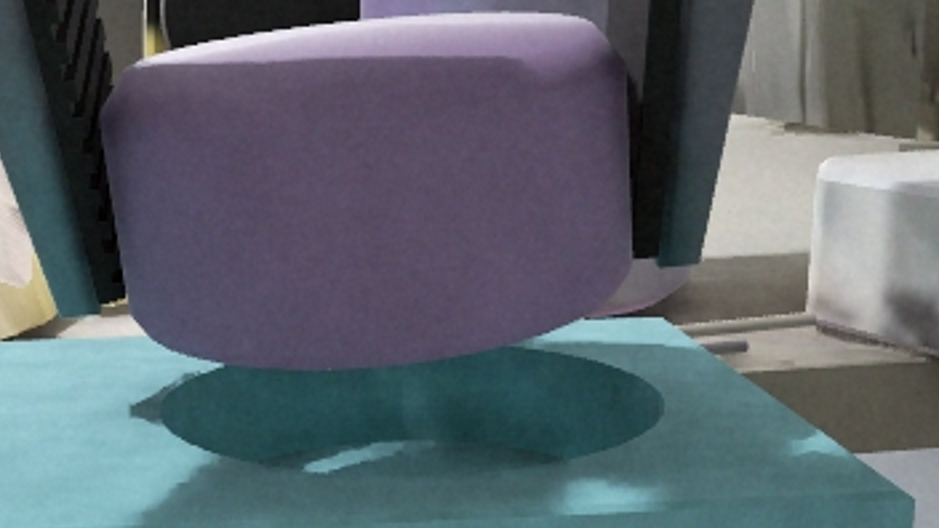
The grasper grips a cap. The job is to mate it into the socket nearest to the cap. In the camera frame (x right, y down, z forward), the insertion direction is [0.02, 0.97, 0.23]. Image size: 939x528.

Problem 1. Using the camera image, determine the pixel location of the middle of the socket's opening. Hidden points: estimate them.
(409, 397)
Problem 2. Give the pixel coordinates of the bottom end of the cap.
(379, 286)
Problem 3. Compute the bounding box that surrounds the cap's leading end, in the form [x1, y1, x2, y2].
[134, 223, 630, 372]
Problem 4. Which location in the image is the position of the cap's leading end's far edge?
(379, 226)
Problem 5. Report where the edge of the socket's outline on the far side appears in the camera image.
(406, 342)
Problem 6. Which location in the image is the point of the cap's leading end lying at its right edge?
(628, 264)
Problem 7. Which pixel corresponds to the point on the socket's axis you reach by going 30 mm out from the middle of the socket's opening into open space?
(406, 132)
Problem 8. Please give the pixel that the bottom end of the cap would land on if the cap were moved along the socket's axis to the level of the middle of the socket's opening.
(381, 396)
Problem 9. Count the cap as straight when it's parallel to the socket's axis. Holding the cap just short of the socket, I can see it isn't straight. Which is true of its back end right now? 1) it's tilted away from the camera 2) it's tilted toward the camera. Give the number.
2
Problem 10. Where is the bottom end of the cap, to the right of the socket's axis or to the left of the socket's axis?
left
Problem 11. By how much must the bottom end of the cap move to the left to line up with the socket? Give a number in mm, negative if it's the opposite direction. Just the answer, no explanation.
-3
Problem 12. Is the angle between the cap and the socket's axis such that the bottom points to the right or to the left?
right
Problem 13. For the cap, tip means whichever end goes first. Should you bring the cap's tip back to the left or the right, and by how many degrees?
The left, 4°
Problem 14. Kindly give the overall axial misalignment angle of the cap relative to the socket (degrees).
7
